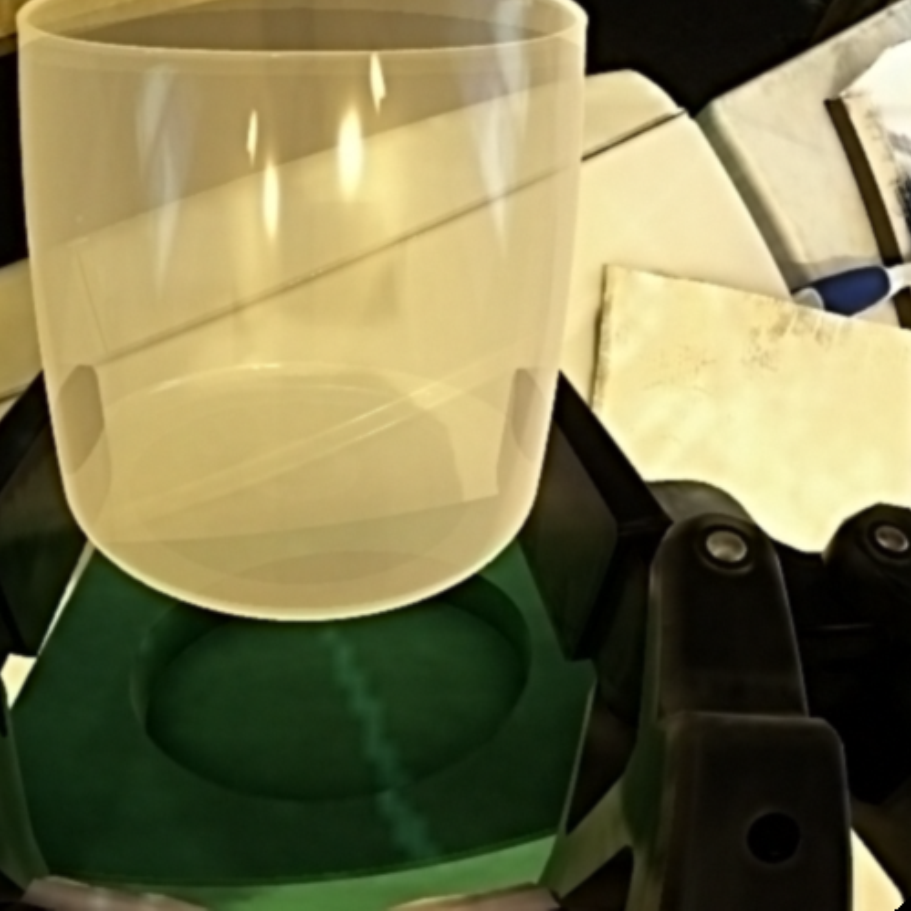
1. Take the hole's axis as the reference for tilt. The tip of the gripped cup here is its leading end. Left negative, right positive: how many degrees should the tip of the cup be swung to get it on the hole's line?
7°

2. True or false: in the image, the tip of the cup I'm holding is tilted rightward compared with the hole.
False

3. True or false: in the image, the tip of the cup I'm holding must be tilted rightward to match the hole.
True

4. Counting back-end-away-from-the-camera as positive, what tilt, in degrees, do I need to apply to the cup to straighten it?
8 degrees

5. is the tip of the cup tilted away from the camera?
yes

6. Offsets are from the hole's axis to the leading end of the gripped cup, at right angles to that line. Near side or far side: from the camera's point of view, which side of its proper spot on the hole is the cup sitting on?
Near side

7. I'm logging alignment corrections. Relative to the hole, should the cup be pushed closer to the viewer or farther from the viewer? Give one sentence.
It should be pushed farther from the viewer.

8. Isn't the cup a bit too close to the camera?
Yes
